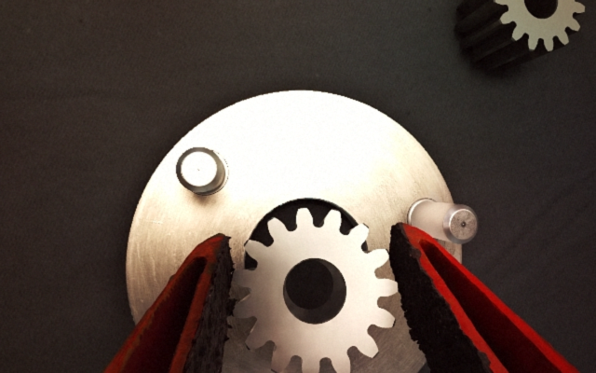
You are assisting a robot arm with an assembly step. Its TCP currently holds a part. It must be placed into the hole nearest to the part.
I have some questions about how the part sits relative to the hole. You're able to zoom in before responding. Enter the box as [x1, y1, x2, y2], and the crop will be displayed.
[140, 63, 450, 373]
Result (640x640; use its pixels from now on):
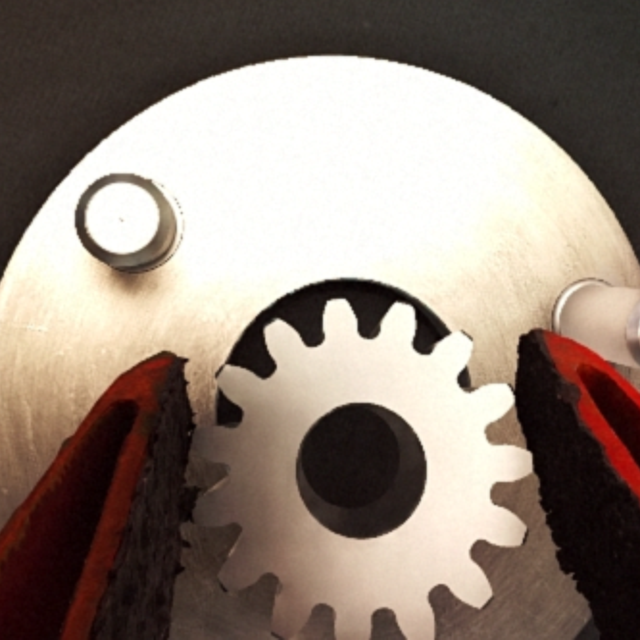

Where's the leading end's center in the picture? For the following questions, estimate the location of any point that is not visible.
(350, 456)

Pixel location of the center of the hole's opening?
(347, 409)

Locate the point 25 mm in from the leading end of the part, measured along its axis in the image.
(361, 469)

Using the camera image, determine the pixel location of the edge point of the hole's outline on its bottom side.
(347, 540)

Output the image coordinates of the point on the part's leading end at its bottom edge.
(352, 605)

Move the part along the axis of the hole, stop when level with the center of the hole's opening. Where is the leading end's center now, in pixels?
(318, 414)

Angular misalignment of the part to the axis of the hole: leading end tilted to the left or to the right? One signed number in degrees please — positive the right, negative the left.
+9

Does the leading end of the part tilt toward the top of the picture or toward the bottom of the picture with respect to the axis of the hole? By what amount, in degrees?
Down, 12°

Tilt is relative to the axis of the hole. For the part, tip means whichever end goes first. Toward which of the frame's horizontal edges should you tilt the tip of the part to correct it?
Toward the top edge
